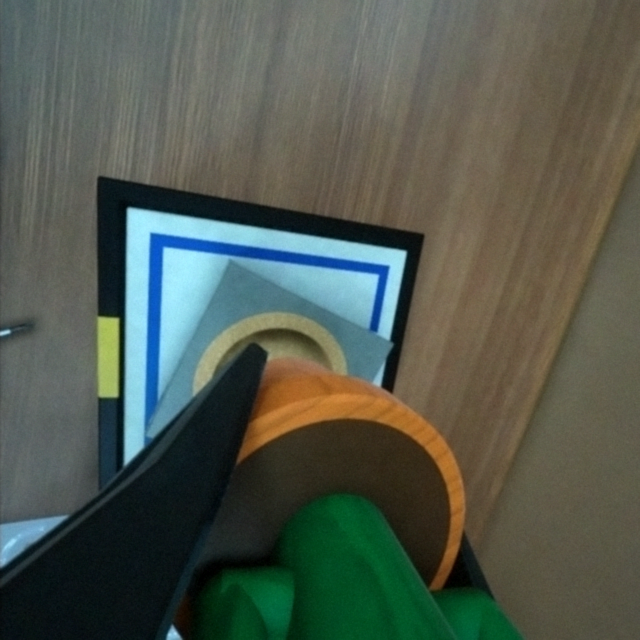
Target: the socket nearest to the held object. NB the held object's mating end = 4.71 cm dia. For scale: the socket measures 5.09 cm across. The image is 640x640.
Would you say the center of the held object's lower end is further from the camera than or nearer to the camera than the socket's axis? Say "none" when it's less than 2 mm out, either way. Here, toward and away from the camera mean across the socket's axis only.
none

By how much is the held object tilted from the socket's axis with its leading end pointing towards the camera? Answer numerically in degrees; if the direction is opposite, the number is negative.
-7

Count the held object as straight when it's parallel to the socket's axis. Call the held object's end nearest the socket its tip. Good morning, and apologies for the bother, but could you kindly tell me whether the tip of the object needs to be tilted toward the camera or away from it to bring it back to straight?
Toward

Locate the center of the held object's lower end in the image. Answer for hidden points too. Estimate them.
(286, 418)

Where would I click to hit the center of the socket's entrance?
(275, 387)

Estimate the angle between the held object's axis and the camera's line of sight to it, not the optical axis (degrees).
26

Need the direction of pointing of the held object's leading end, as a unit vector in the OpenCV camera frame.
[-0.25, -0.13, 0.96]

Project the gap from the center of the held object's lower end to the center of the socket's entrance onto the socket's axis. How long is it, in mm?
22.4 mm

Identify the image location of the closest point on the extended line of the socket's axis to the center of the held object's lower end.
(285, 415)

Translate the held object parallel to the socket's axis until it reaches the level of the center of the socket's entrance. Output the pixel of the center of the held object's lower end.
(276, 389)
